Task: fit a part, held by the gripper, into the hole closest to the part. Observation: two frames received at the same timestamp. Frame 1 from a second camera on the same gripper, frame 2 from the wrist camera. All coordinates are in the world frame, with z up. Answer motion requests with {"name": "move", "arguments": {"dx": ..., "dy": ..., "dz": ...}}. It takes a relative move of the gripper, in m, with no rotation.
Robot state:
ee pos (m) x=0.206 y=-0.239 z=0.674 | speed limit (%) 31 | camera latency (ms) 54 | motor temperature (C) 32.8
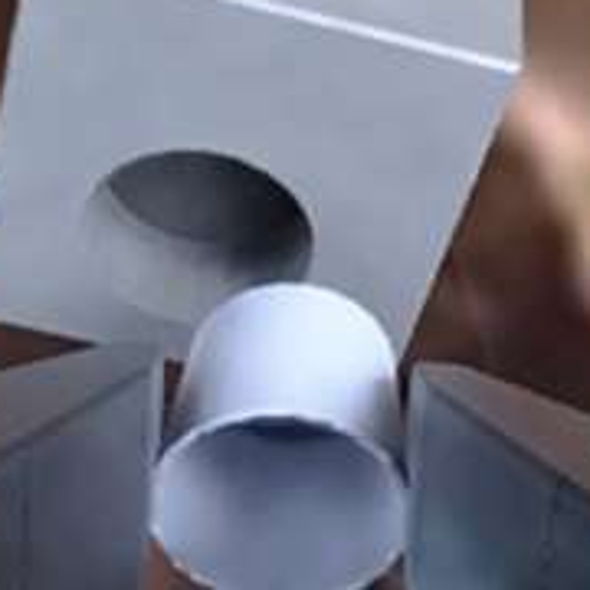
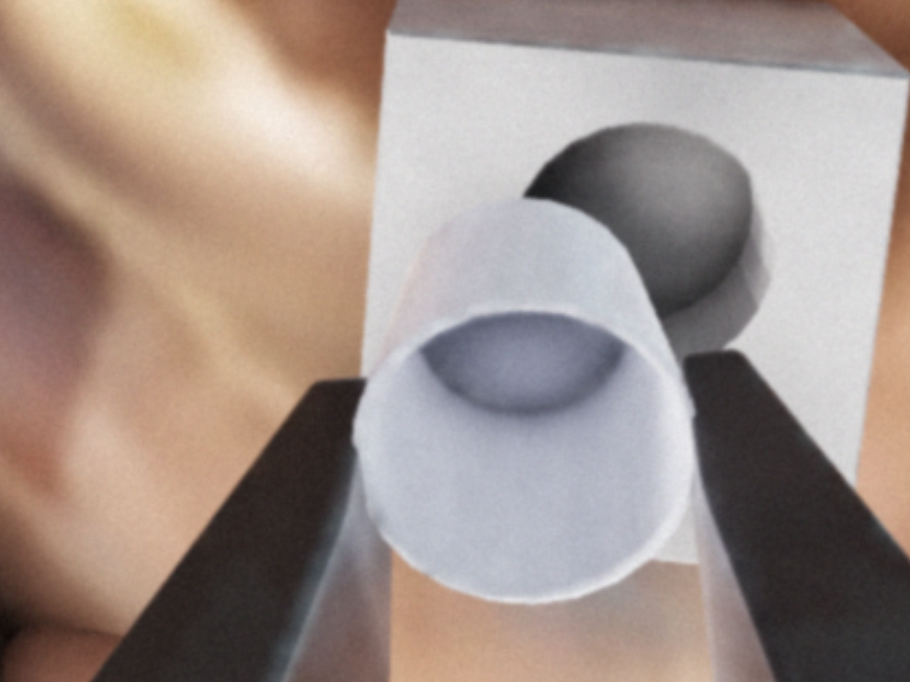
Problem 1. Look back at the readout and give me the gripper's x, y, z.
x=0.206 y=-0.239 z=0.674

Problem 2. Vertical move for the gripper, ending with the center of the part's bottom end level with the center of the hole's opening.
{"name": "move", "arguments": {"dx": 0.000, "dy": 0.000, "dz": -0.013}}
